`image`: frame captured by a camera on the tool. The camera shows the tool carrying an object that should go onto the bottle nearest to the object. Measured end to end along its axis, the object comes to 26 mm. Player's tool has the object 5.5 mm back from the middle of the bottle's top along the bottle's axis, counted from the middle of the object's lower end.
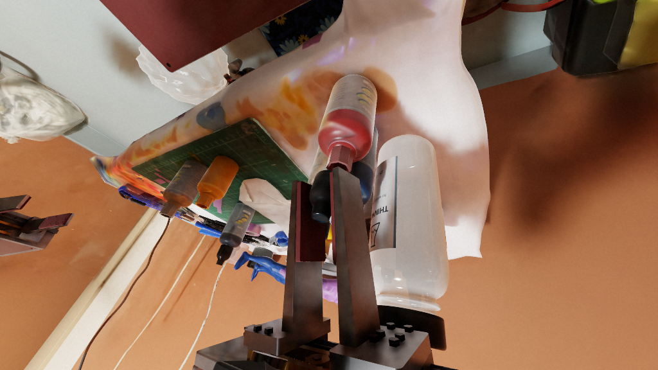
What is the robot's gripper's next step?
Tilt the object's back end 5° away from the camera, pivoting on its leading end. Move the object 2.9 mm right and 5.5 mm towards the camera. Then guide it straight on.

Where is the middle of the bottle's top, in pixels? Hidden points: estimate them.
[338, 169]

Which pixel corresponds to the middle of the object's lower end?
[330, 180]

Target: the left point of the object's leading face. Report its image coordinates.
[315, 176]

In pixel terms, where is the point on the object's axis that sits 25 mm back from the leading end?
[321, 216]

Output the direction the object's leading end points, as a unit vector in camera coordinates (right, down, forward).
[0.20, -0.76, 0.61]

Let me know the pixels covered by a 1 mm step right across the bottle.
1.7

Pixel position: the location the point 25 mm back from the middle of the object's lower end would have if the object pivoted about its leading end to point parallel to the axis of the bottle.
[321, 218]

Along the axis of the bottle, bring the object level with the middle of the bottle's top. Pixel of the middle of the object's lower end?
[332, 173]
